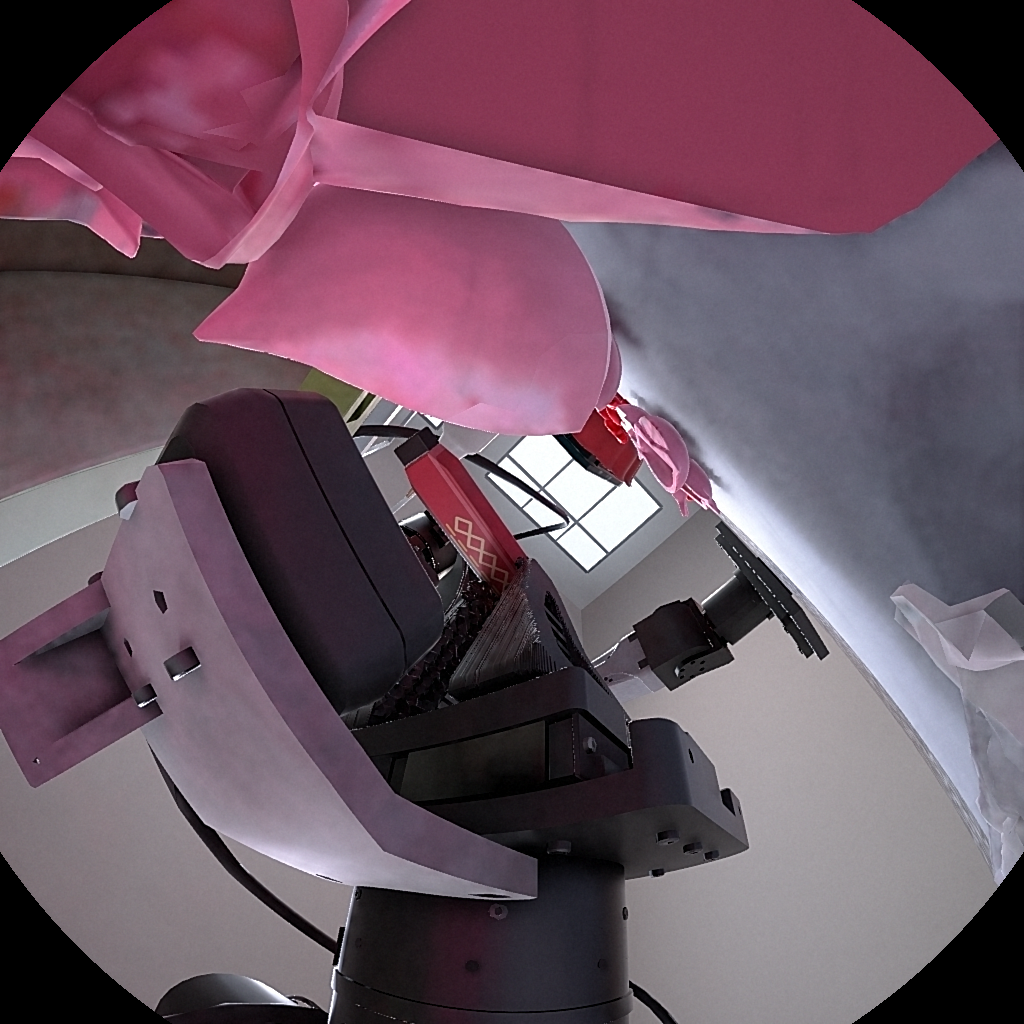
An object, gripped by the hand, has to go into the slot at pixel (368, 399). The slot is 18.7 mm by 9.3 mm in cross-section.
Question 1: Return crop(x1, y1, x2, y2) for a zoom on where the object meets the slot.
crop(280, 330, 630, 680)
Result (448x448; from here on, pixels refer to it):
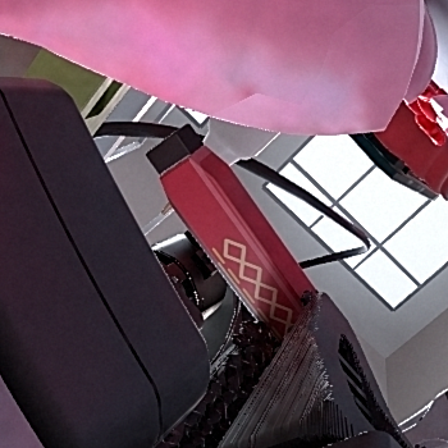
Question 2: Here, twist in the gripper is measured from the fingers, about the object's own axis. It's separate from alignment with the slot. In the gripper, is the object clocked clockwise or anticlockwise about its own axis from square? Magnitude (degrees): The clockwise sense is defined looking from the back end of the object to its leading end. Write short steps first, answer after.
Across its leading end, its midline runs from (150, 149) to (182, 125)
Square in the fingers, that would run from (147, 151) to (185, 123)
So it's rolled about 15° anticlockwise
Answer: 15° anticlockwise
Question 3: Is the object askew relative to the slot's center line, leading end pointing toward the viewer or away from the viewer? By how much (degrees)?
7° toward
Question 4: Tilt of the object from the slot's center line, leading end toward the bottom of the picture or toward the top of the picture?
Up
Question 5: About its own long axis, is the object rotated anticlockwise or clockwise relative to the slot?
Anticlockwise
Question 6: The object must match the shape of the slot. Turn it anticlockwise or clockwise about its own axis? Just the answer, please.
Clockwise
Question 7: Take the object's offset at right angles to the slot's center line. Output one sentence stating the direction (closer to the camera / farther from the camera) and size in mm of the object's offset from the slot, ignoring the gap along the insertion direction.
The object is 12.3 mm farther from the camera.
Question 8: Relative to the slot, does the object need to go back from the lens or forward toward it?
Forward toward the lens, 12.3 mm.
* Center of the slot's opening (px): (113, 88)
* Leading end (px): (165, 137)
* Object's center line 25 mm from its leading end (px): (221, 215)
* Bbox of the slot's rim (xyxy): [83, 57, 144, 120]
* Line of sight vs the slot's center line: 75°
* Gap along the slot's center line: 16.0 mm
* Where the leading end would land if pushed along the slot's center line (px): (122, 96)
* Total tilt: 14°
